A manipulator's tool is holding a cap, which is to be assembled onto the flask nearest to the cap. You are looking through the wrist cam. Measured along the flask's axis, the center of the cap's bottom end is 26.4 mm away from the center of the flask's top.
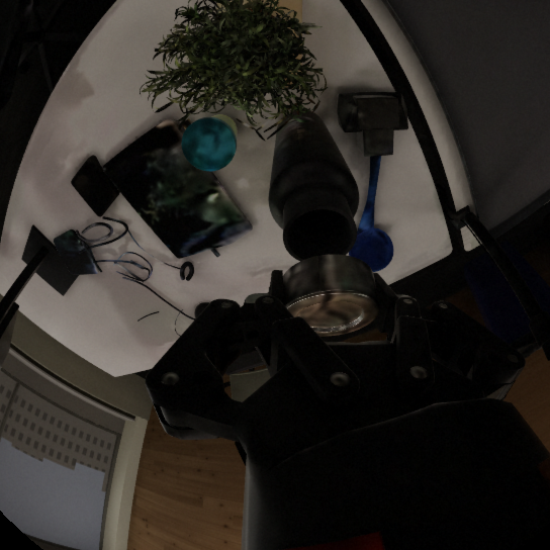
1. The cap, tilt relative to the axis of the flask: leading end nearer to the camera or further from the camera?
Nearer
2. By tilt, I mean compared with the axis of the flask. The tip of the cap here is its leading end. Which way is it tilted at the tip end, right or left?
right
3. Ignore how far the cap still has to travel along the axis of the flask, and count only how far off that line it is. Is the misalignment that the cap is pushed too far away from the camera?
Yes
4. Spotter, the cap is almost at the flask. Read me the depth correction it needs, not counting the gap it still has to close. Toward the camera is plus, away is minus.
+14.4 mm
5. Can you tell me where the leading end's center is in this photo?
x=327, y=283
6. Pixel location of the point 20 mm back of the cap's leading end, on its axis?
x=330, y=312
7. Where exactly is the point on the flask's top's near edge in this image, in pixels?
x=314, y=205
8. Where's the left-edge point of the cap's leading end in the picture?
x=282, y=288
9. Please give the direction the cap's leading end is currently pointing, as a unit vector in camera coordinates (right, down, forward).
[0.02, -0.74, 0.67]
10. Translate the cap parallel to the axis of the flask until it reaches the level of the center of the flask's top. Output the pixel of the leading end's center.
x=323, y=254
